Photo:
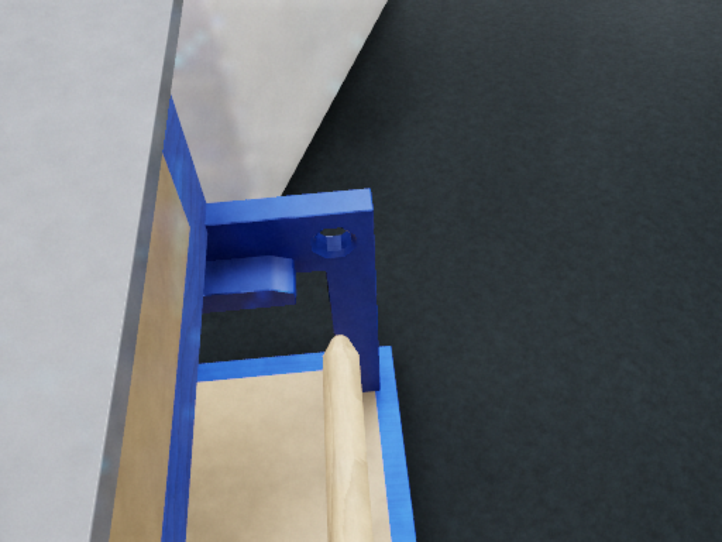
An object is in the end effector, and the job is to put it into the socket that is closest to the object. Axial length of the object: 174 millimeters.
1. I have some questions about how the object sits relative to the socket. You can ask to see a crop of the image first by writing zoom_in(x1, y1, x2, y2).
zoom_in(80, 50, 480, 450)
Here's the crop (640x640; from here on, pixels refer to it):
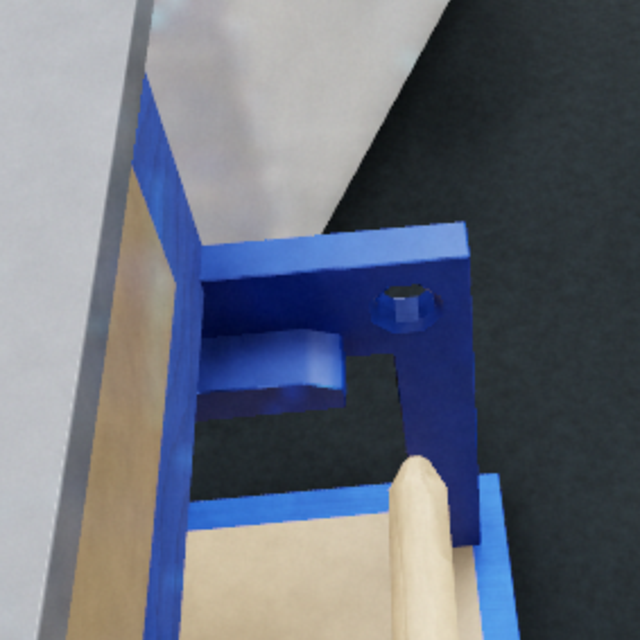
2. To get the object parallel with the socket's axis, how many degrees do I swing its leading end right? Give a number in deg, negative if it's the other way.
-1
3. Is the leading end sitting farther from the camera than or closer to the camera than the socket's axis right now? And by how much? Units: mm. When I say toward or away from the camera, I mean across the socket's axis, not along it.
Closer, 6.2 mm
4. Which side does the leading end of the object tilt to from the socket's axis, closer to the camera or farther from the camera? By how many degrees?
Farther, 8°
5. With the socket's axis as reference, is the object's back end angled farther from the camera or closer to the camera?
Closer
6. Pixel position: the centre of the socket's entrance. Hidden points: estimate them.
[406, 309]
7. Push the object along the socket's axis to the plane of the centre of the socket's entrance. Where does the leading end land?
[402, 284]
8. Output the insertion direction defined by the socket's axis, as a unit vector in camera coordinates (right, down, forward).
[-0.08, -0.80, 0.60]
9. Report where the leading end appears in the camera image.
[416, 462]
